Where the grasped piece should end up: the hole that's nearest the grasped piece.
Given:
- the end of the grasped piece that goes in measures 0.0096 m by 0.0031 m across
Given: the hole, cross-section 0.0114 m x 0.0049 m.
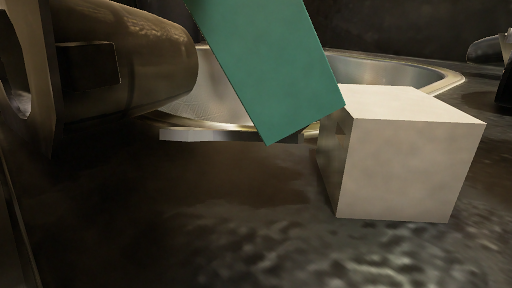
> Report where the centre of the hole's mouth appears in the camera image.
(340, 134)
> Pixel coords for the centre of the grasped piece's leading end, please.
(303, 138)
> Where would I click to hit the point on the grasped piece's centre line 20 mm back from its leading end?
(238, 135)
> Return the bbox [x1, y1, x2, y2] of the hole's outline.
[335, 121, 345, 148]
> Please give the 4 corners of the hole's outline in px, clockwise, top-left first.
(337, 121), (345, 133), (343, 148), (335, 134)
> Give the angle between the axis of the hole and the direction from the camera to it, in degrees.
75
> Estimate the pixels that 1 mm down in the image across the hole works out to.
3.1
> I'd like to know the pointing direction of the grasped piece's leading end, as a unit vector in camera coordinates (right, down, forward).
[1.00, 0.04, -0.02]
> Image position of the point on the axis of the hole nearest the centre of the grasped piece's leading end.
(301, 132)
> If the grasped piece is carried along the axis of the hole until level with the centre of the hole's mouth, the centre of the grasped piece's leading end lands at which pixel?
(344, 139)
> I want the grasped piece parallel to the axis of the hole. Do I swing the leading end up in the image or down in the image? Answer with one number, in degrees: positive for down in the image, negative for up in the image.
0
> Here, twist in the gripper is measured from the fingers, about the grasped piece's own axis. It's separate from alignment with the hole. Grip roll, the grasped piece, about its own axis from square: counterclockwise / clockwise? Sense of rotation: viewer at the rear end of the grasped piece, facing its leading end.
counterclockwise
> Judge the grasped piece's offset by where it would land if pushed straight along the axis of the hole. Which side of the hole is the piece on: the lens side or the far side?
the lens side
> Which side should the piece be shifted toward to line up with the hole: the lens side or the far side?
the far side
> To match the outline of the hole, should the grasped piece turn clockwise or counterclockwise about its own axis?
clockwise
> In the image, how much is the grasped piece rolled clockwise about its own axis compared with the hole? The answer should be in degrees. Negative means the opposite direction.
-19
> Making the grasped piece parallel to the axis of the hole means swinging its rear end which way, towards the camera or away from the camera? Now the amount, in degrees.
0 degrees
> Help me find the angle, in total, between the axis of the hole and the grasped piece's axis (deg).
0
